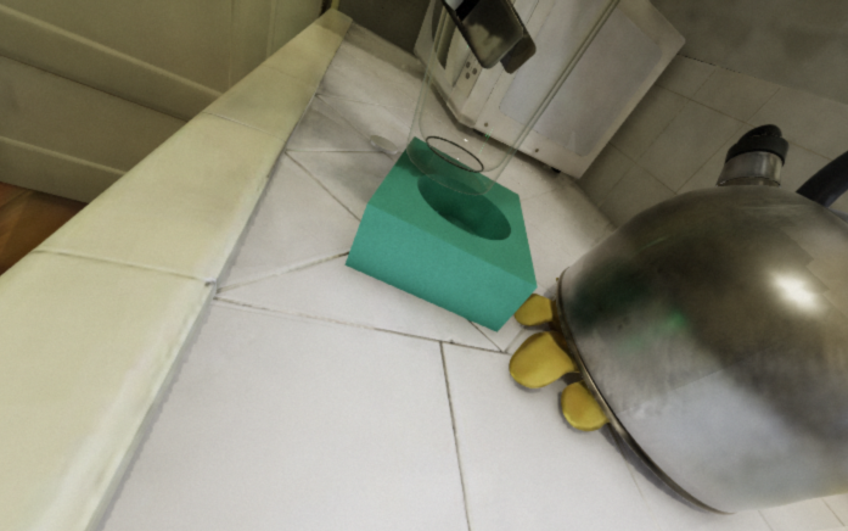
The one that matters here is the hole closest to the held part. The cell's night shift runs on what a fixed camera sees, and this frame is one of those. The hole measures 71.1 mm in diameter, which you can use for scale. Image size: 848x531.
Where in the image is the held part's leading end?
[447, 171]
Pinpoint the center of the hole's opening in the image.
[466, 205]
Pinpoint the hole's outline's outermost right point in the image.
[511, 231]
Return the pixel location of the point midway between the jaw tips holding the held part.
[524, 74]
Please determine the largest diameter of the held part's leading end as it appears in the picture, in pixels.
89
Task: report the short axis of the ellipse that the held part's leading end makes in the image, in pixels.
29
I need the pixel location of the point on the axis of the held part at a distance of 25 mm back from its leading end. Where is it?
[463, 135]
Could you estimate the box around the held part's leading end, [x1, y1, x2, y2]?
[406, 147, 486, 196]
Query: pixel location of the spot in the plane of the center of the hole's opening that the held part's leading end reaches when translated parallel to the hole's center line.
[442, 180]
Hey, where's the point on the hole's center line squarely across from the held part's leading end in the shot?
[472, 195]
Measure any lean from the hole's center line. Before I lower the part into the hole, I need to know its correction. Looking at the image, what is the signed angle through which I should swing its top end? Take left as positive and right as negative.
-1.7°
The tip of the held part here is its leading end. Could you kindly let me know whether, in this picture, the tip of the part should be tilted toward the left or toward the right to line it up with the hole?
The tip should be tilted toward the left.
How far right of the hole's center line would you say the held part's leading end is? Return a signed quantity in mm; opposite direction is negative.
-22.2
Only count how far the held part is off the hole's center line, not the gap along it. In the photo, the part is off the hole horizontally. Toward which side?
The left side
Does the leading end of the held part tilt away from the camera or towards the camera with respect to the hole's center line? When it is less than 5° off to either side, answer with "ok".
ok
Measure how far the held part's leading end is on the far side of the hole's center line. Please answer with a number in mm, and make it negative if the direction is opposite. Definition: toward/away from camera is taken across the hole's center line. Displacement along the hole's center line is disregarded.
16.9
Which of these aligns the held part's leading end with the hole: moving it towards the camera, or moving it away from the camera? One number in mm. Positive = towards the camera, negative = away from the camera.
16.9
